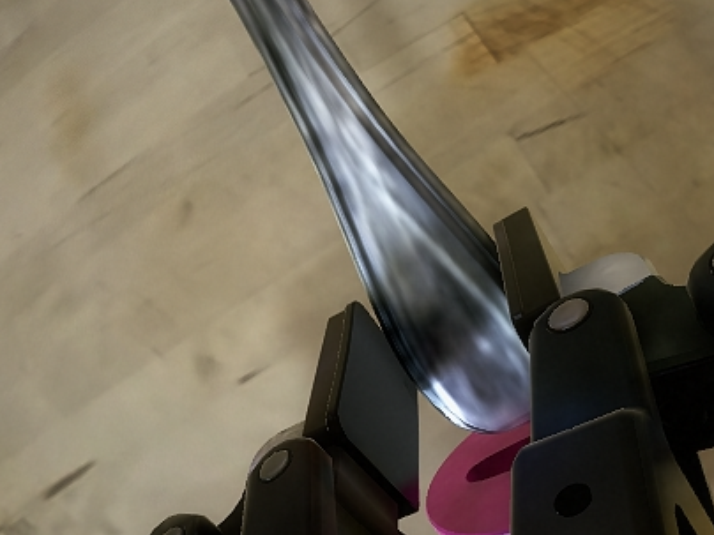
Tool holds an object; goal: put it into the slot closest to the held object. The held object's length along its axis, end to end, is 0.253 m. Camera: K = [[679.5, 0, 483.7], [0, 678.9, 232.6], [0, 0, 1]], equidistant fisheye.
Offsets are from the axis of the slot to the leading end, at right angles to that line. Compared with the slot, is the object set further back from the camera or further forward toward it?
Further forward
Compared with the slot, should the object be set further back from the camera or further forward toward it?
Further back
